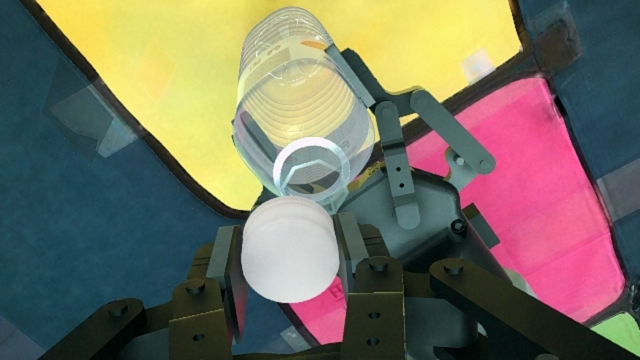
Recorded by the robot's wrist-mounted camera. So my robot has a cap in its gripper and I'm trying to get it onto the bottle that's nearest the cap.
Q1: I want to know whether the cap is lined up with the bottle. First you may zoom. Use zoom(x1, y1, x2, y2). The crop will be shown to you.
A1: zoom(170, 130, 370, 330)
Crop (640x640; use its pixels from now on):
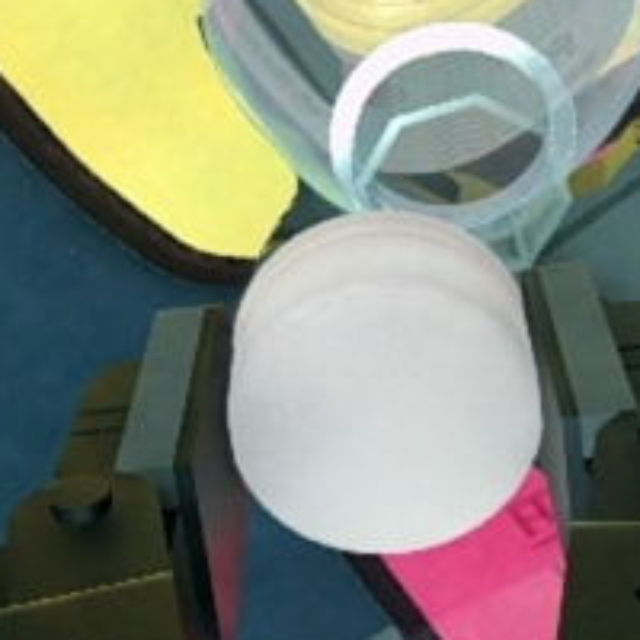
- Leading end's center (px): x=382, y=344
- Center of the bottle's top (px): x=463, y=195
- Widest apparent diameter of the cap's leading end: 297 px
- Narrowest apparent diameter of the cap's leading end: 260 px
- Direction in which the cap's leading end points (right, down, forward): [-0.07, -0.39, 0.92]
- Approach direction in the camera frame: [-0.10, -0.45, 0.89]
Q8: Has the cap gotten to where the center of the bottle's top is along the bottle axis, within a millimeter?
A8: No
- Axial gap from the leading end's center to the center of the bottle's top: 26.5 mm
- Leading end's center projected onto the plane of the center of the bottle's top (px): x=371, y=226
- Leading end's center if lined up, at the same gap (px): x=486, y=310
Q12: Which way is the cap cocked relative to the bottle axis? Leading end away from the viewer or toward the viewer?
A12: Away
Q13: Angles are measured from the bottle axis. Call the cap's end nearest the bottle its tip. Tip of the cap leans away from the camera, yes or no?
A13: Yes
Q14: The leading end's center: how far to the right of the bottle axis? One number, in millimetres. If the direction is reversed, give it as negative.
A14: -11.6
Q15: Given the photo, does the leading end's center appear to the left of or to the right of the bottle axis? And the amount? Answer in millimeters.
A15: Left, 11.6 mm
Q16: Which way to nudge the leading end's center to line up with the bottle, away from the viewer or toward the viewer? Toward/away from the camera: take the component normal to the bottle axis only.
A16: Toward
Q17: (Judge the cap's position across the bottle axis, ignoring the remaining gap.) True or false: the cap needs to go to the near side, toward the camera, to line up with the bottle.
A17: True
